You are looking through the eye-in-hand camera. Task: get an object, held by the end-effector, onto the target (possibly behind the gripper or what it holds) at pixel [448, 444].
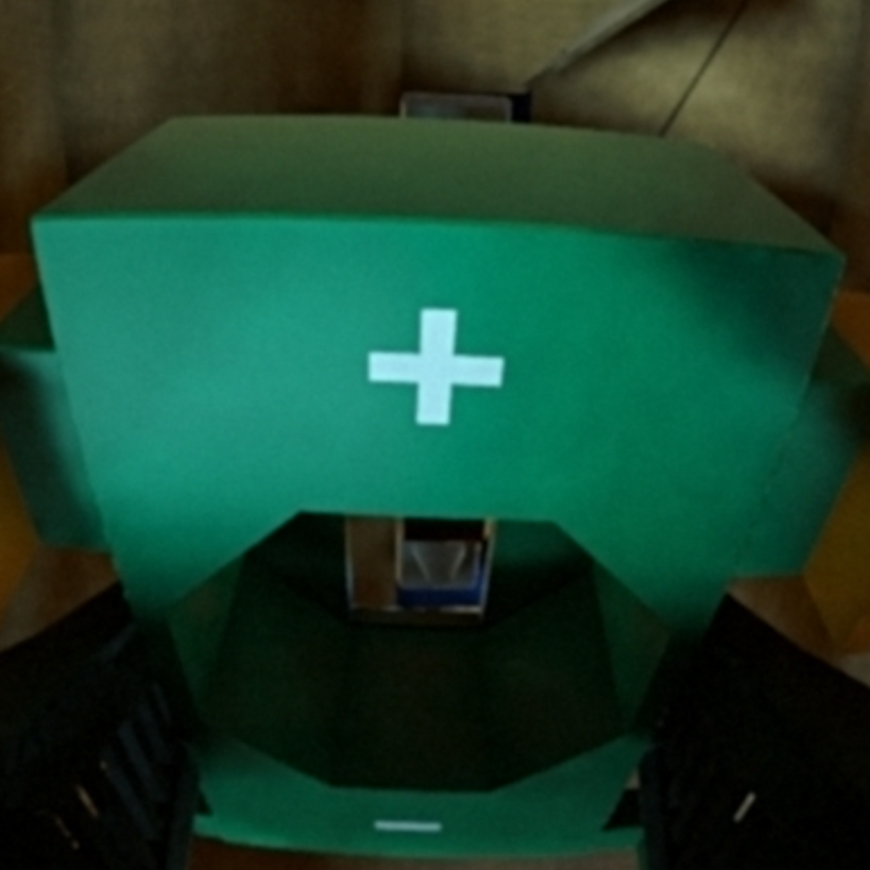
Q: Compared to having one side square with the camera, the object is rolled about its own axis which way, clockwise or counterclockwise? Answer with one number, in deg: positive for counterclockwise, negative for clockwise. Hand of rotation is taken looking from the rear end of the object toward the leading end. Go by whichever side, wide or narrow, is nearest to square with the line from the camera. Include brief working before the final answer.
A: Across its leading end, its midline runs from (213, 480) to (628, 498)
Square to the camera, that would run from (214, 484) to (629, 495)
So it's rolled about 1° clockwise
Final answer: -1
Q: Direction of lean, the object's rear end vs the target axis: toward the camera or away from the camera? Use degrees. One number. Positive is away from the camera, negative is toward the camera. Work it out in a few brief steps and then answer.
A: If it were straight, the object would be seen about 36° from end-on
It's seen about 41° from end-on
Its rear end leans 41 - 36 = 5° away from the camera, so its leading end points toward the camera
Final answer: 5
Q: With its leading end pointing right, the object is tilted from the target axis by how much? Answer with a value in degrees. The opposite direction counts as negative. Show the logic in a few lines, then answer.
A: Leading end at (421, 492)
30 mm back along its center line: (416, 674)
If it were straight, that would be at (419, 660)
The difference has a component of 3.2 px left
At about 9.53 px/mm, that's 3.2 / 9.53 = 0.3 mm
Its rear end leans asin(0.3 / 30) = 1° that way, so its leading end points right
Final answer: 1
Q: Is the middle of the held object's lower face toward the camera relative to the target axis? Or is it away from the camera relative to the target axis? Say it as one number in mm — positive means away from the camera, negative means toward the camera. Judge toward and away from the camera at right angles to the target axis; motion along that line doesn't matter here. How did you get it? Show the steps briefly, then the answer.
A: Leading end at (421, 492), target at (448, 444)
Gap along the axis ≈ 17.6 mm
Pushed straight on, it lands at (422, 426)
Its miss has a component of 18.5 px toward the camera
Scale that way ≈ 5.4 px/mm
Offset = 18.5 / 5.4 = 3.4 mm
Final answer: -3.4
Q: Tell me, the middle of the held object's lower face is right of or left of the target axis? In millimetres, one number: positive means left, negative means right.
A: 4.1
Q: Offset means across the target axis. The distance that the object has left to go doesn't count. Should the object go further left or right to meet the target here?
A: right
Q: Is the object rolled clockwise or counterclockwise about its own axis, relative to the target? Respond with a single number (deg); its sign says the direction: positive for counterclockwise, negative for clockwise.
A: -1
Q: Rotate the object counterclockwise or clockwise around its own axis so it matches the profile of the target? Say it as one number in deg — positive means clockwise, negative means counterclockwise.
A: -1
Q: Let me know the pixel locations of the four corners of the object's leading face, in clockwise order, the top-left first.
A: (171, 116), (707, 142), (567, 698), (254, 685)
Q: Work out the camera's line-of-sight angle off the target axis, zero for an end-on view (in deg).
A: 33 deg
